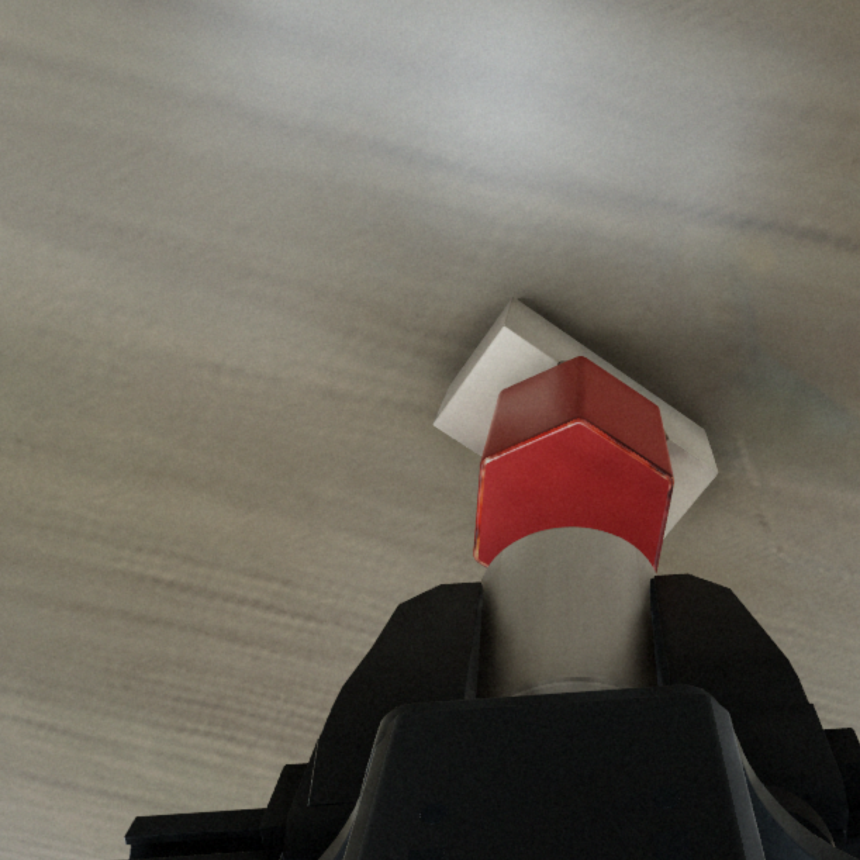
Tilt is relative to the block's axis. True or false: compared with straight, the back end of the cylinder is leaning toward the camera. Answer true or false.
false
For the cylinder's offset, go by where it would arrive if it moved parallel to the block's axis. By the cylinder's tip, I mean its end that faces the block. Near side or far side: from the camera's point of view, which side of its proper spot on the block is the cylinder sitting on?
Near side
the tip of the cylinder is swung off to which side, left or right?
left
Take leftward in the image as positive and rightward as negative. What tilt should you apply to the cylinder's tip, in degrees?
-2°
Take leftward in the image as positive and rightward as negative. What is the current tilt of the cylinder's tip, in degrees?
2°
